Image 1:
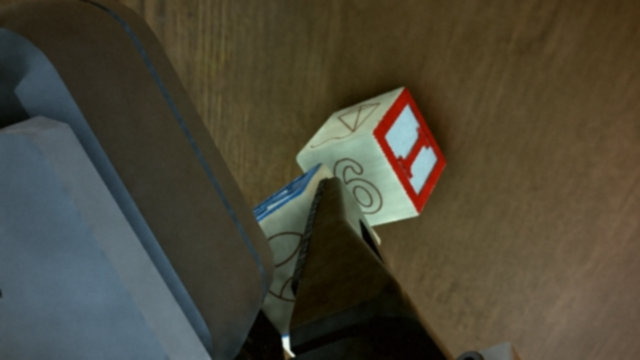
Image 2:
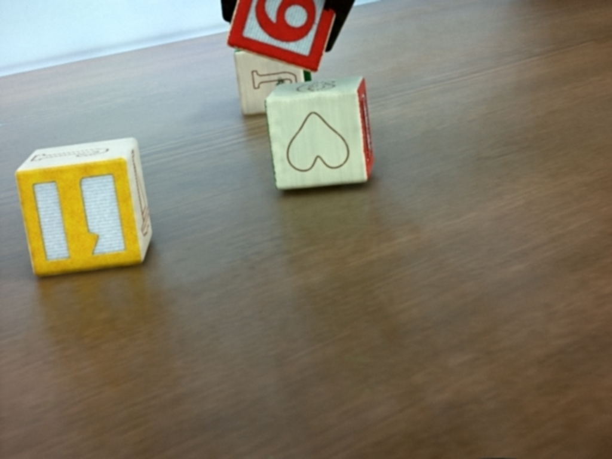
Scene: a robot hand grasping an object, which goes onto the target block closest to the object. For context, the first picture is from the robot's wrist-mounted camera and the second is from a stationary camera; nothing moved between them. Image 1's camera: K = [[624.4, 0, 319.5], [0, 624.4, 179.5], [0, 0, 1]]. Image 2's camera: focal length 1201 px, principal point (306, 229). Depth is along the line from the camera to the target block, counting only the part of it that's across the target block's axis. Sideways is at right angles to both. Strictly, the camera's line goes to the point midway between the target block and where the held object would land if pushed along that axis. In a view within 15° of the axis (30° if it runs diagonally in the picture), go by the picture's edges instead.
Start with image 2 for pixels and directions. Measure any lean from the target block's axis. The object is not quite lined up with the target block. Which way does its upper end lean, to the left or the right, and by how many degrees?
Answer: To the right, 24°
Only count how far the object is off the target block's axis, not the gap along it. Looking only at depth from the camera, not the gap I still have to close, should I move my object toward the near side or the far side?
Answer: Toward the far side.
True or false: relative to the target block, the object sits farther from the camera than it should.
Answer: False
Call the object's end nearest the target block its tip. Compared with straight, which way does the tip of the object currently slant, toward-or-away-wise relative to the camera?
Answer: Toward the camera
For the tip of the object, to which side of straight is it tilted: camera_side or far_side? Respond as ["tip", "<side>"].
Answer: ["tip", "camera_side"]
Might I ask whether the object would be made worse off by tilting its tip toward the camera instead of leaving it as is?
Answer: Yes
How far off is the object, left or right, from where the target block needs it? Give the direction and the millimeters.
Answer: 13.6 mm left
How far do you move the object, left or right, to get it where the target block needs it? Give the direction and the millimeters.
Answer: 13.6 mm right
